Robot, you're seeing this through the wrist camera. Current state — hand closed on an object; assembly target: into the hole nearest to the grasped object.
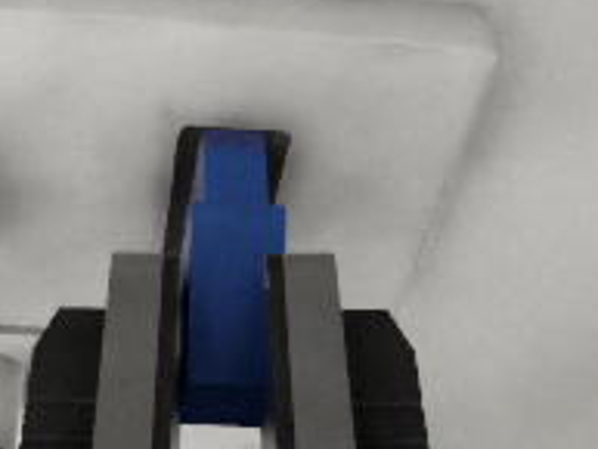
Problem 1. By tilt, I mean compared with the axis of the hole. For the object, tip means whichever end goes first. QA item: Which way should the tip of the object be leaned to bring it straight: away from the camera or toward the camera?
The tip should be leaned 10° away from the camera.

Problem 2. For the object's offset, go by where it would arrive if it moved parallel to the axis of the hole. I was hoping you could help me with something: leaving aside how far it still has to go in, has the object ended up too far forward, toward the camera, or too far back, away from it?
forward

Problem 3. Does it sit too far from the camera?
No.

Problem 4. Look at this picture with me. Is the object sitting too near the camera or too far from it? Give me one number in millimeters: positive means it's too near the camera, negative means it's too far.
+5.8 mm

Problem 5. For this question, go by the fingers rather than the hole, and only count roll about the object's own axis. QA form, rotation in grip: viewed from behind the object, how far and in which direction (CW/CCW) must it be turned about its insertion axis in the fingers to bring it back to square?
6° CCW
